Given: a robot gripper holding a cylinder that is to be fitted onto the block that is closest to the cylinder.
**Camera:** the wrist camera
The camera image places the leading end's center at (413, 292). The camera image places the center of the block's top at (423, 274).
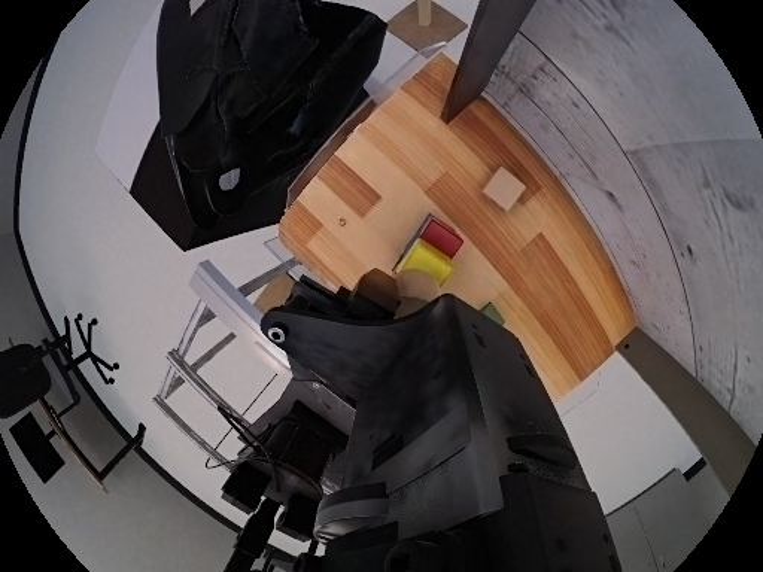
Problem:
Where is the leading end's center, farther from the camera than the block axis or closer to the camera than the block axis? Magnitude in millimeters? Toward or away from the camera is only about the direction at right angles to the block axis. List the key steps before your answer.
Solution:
Leading end at (413, 292), block at (423, 274)
Gap along the axis ≈ 33.5 mm
Pushed straight on, it lands at (415, 274)
Its miss has a component of 1.3 px farther from the camera
Scale that way ≈ 1.48 px/mm
Offset = 1.3 / 1.48 = 0.9 mm
Answer: farther, 0.9 mm
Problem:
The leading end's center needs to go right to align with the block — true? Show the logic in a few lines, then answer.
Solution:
Leading end at (413, 292), block at (423, 274)
Gap along the axis ≈ 33.5 mm
Pushed straight on, it lands at (415, 274)
Its miss has a component of 7.9 px left
Scale that way ≈ 1.54 px/mm
Offset = 7.9 / 1.54 = 5.1 mm
Answer: yes
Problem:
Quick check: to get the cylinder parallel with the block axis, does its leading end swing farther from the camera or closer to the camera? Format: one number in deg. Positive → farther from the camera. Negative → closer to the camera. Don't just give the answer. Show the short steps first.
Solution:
Leading end at (413, 292)
10 mm back along its center line: (412, 302)
If it were straight, that would be at (412, 299)
The difference has a component of 3.0 px farther from the camera
At about 1.84 px/mm, that's 3.0 / 1.84 = 1.6 mm
Its back end leans asin(1.6 / 10) = 9° that way, so its leading end points closer to the camera
Answer: 9
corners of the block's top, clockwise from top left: (417, 243), (454, 268), (429, 303), (393, 280)
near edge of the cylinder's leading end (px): (415, 267)
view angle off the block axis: 16°
